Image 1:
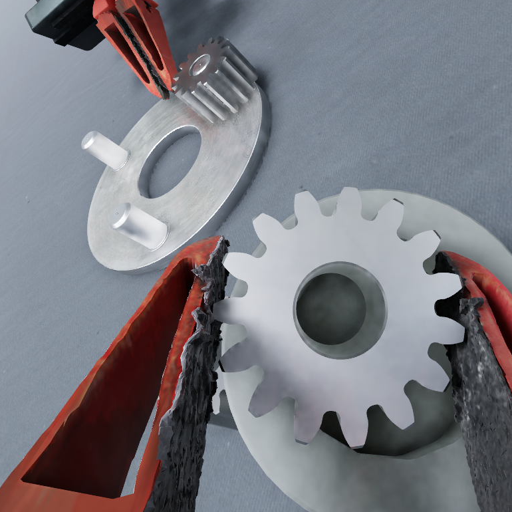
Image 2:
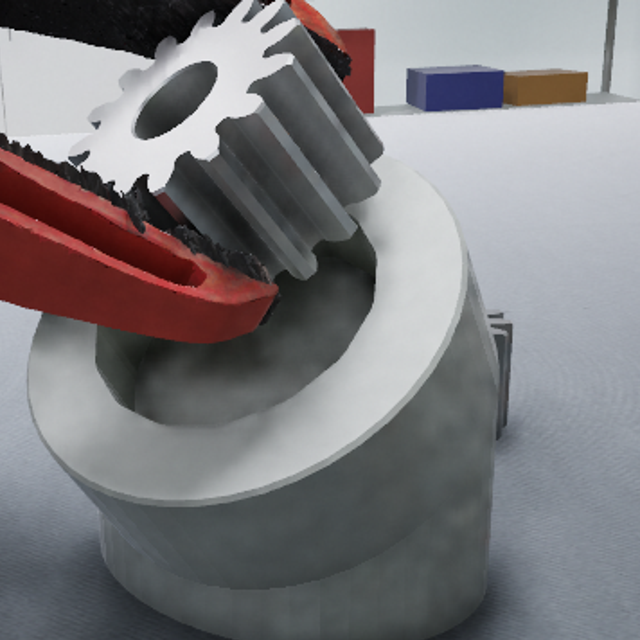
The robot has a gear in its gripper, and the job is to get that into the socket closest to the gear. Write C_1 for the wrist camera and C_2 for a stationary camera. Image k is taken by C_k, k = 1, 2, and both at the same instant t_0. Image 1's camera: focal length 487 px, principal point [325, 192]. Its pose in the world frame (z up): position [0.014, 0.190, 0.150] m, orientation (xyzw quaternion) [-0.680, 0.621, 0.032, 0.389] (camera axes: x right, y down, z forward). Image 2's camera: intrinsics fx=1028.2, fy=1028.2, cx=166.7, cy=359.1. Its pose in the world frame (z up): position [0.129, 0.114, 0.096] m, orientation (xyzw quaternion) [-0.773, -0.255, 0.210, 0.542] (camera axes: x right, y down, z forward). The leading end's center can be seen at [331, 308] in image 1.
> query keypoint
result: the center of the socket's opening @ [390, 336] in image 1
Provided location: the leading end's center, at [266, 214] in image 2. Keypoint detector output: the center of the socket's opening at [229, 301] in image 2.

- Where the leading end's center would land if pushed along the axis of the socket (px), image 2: [277, 237]
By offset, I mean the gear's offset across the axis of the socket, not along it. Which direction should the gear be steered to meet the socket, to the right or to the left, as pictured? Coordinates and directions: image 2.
It should be steered to the left.
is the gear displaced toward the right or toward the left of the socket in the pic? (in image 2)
toward the right
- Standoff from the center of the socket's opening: 5.5 mm
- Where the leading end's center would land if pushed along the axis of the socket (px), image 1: [329, 313]
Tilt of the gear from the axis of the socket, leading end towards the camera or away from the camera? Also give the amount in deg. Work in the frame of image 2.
7° towards
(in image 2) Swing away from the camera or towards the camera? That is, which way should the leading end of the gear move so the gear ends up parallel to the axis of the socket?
Away
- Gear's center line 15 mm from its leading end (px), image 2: [213, 148]
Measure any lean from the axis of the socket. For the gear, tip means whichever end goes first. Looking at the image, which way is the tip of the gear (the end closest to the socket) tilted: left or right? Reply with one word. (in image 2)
right
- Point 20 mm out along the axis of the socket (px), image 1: [408, 317]
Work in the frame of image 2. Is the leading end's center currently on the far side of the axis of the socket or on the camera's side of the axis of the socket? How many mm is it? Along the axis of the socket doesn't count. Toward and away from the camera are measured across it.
8.4 mm to the far side
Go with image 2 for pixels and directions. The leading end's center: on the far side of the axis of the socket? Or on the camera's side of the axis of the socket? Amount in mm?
8.4 mm to the far side
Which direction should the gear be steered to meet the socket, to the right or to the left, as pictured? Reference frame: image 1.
It should be steered to the right.
